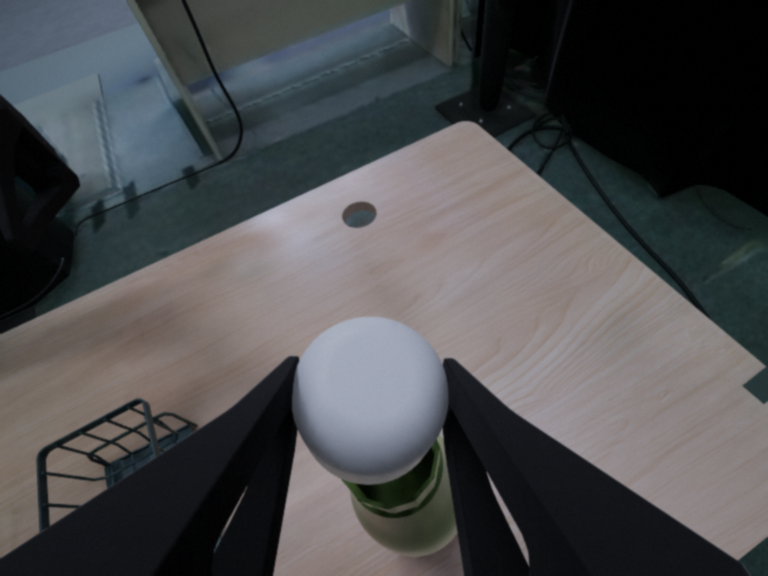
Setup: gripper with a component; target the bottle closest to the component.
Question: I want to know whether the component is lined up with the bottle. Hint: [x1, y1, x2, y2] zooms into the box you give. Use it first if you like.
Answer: [200, 260, 500, 560]
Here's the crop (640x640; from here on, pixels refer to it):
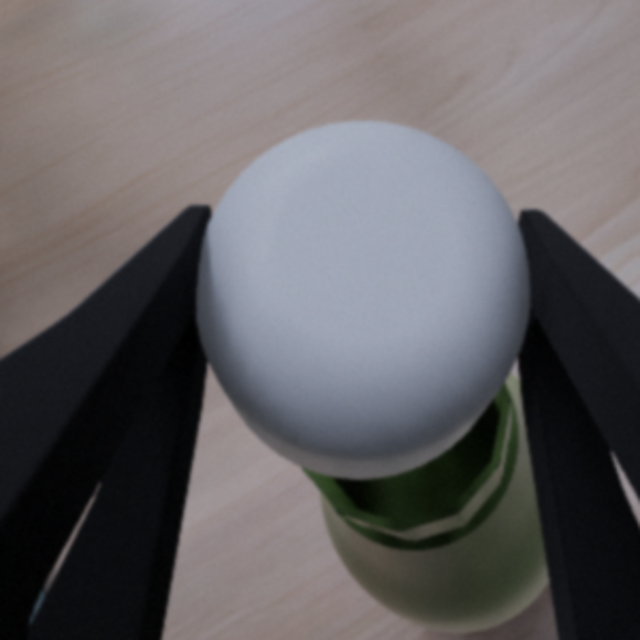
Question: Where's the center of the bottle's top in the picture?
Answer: [398, 405]
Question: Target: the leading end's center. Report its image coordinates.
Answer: [361, 317]
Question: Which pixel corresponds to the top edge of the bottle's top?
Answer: [398, 295]
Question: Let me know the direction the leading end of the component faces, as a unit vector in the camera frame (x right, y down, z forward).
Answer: [-0.06, 0.52, 0.85]
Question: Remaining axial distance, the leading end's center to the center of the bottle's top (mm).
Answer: Hard to tell when looking along the axis: probably 20 to 37 mm. A side view would settle it.
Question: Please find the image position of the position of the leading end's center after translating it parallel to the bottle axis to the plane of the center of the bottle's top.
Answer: [383, 360]
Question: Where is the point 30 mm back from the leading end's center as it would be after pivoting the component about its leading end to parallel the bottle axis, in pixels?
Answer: [325, 247]
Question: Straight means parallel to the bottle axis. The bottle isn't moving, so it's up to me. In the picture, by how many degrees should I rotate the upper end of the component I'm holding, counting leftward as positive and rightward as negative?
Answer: 10°
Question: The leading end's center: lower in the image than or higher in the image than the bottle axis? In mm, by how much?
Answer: Higher, 7 mm
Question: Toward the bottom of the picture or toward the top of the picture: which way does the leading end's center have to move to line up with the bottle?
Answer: Down
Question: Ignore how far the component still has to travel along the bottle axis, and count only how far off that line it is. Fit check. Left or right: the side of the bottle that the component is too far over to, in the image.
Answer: Left
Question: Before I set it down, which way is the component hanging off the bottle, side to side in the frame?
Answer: Left
